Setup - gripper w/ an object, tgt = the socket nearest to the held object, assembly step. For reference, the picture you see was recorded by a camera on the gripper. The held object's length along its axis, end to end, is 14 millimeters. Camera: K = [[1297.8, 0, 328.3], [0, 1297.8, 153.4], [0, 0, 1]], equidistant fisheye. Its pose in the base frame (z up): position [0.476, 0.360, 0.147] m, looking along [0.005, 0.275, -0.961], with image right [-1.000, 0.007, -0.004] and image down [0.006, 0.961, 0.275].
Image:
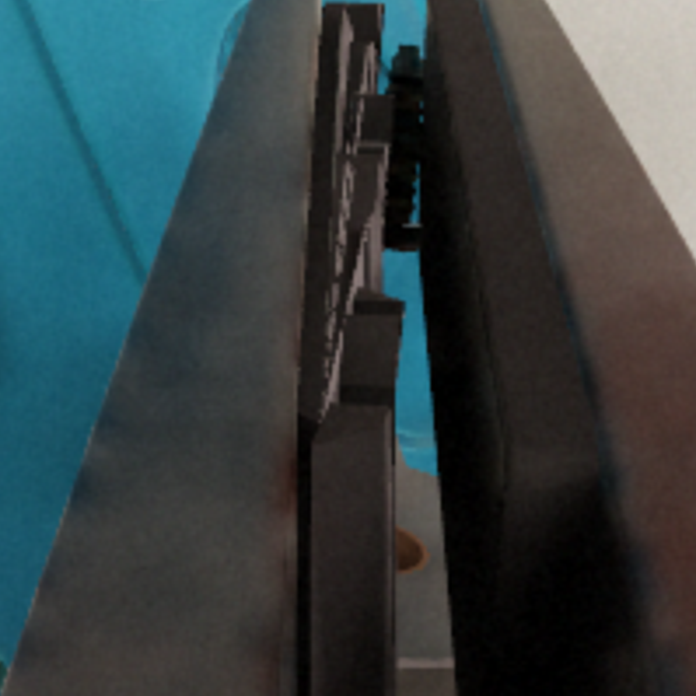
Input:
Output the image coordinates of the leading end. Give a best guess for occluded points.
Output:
(390, 250)
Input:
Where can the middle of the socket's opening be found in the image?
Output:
(376, 545)
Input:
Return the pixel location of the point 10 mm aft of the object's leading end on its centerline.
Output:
(407, 100)
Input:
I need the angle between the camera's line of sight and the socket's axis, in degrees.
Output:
58 deg
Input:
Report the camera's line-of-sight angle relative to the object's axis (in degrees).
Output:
84 deg
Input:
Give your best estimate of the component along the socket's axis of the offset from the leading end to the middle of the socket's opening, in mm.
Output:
20.6 mm
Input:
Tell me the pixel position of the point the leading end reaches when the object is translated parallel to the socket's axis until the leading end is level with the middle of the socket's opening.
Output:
(328, 510)
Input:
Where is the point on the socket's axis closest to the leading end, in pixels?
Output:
(445, 280)
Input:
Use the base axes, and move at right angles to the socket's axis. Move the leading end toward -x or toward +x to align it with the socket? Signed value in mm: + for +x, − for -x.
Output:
-3.4
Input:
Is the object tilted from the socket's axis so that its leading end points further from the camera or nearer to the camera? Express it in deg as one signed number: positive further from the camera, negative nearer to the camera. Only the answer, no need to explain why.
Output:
-13
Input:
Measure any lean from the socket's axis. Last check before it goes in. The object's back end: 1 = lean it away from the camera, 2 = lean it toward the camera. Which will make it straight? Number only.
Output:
2
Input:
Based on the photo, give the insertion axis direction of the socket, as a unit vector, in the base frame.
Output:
[0.21, 0.98, 0.00]
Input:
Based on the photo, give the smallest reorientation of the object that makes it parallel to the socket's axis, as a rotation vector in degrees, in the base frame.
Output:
[-14, 3, -5]
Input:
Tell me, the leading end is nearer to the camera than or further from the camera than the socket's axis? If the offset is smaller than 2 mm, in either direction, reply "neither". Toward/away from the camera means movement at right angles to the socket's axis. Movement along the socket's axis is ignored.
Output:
Further
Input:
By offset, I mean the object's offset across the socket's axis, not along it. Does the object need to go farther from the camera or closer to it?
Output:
Closer to the camera, by 3.2 mm.
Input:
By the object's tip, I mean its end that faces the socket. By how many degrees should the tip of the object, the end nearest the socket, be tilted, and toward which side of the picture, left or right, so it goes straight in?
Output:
7° to the left
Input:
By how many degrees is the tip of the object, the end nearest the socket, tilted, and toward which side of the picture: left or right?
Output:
7° to the right
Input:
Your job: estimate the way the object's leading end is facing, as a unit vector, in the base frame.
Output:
[0.12, 0.96, 0.25]
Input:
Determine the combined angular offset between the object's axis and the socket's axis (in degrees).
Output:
15 deg
